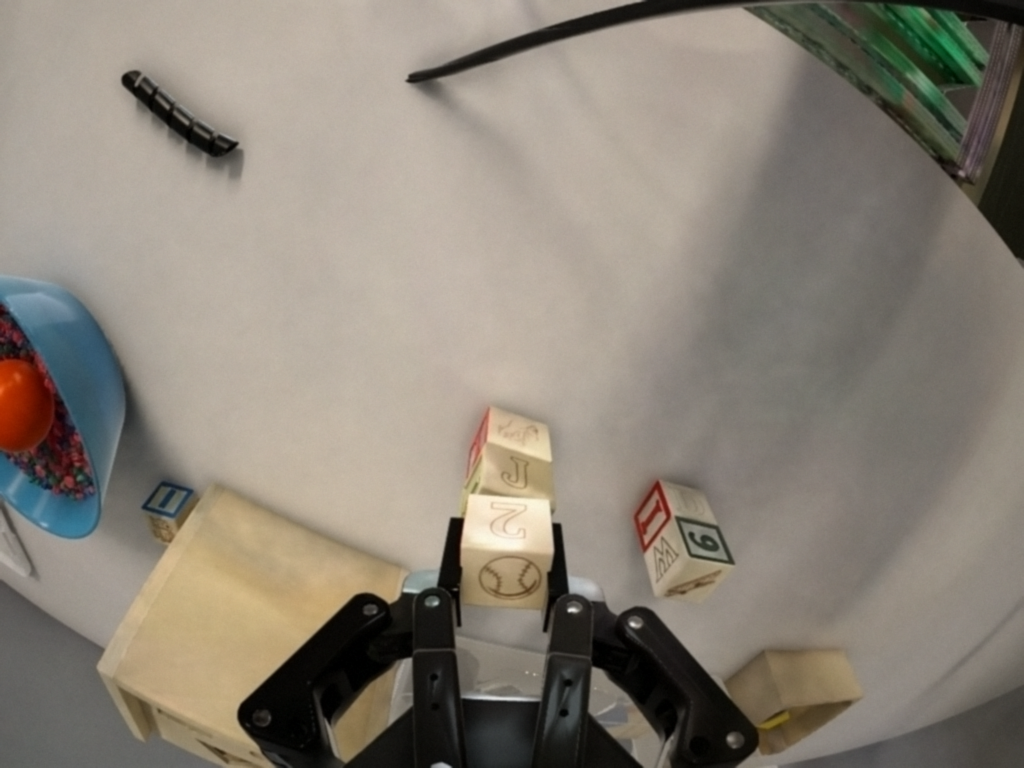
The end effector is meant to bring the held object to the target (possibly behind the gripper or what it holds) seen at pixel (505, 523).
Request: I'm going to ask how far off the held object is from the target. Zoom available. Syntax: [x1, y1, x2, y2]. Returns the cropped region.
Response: [400, 420, 610, 630]
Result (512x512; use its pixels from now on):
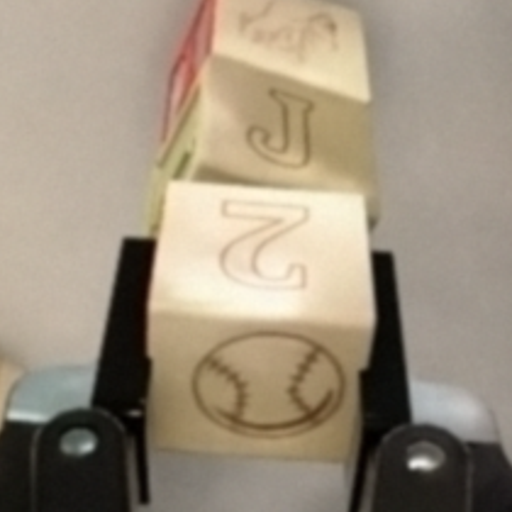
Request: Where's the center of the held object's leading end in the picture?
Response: (259, 259)
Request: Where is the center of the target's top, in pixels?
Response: (256, 252)
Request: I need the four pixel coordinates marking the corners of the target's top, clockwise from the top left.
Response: (199, 159), (383, 217), (306, 332), (135, 282)
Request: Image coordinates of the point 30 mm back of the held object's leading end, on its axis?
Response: (254, 391)
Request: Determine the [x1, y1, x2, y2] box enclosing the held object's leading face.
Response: [160, 175, 365, 334]
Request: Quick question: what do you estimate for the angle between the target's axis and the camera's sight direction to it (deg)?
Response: 44°
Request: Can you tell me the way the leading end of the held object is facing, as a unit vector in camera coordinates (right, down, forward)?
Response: [0.01, -0.37, 0.93]
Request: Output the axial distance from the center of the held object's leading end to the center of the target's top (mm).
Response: 3.9 mm
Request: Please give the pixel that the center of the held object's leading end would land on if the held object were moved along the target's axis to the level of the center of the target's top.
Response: (259, 242)
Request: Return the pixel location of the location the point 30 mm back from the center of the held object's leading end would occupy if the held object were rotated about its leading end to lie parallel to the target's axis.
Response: (256, 407)
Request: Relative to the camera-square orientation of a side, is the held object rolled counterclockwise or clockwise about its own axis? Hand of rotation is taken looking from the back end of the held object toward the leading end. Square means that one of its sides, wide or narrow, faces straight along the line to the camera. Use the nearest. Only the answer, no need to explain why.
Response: Clockwise
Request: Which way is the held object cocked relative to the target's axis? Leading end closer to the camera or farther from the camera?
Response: Farther
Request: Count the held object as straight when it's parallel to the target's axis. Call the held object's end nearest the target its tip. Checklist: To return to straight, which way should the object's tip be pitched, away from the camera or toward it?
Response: The tip should be pitched 6° toward the camera.
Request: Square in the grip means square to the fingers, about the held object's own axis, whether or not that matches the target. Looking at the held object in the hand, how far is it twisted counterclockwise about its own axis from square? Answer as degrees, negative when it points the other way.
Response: -2
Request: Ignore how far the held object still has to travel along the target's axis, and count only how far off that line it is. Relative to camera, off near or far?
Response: Near
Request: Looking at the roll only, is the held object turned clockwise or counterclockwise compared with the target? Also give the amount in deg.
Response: Counterclockwise, 18°
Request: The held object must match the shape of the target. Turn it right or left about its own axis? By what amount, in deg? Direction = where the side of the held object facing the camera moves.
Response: Right, 18°
